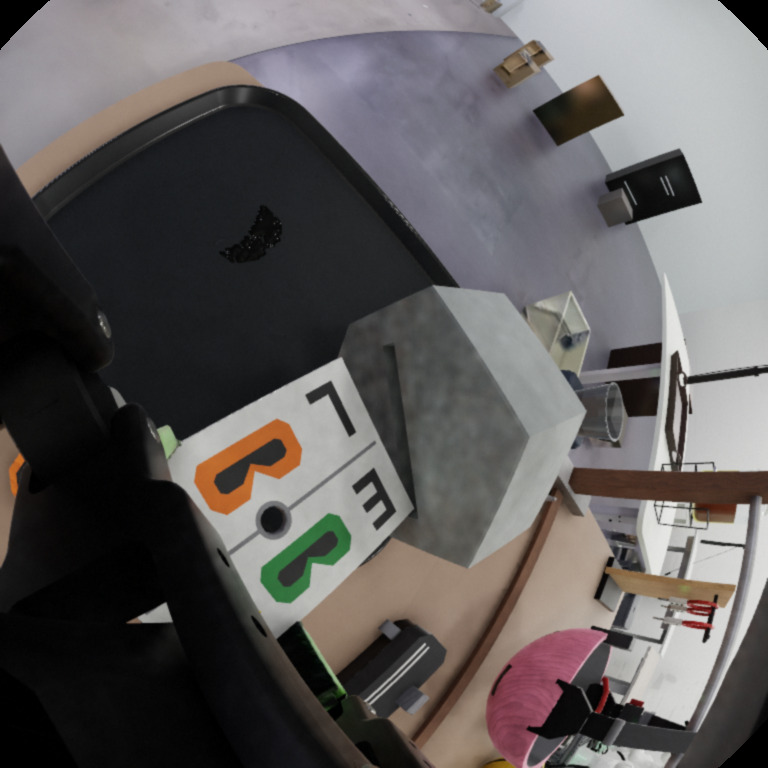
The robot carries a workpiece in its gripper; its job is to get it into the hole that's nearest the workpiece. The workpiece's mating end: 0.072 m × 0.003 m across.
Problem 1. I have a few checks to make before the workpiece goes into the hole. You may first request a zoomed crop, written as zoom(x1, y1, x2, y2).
zoom(170, 240, 510, 580)
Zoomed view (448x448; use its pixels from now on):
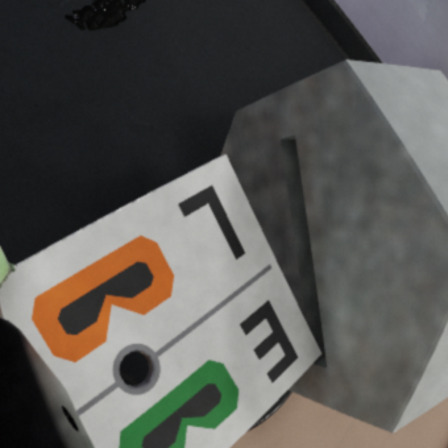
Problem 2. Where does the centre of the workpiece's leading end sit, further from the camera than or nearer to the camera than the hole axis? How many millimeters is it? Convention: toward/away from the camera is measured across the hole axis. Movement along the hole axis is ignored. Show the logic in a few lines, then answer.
Leading end at (274, 261), hole at (304, 255)
Gap along the axis ≈ 11.9 mm
Pushed straight in, it lands at (304, 254)
Its miss has a component of 0.6 px nearer to the camera
Scale that way ≈ 1.8 px/mm
Offset = 0.6 / 1.8 = 0.3 mm
So: 0.3 mm nearer
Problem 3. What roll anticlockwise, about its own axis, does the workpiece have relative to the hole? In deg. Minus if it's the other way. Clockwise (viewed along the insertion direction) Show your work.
Across its leading end, its midline runs from (224, 155) to (318, 352)
Matched to the hole, that would run from (228, 154) to (314, 352)
So it's rolled about 3° anticlockwise
So: 3
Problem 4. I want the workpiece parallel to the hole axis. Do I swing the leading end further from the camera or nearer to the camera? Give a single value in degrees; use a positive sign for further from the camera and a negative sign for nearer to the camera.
-8
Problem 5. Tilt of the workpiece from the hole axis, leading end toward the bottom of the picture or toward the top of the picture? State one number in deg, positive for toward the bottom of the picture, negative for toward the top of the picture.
-20
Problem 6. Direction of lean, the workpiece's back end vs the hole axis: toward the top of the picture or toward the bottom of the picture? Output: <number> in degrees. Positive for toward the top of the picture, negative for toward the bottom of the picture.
-20
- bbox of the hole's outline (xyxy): [280, 134, 327, 368]
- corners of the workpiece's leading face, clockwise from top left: (221, 157), (227, 154), (322, 353), (315, 352)
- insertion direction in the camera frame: [0.82, -0.11, 0.56]
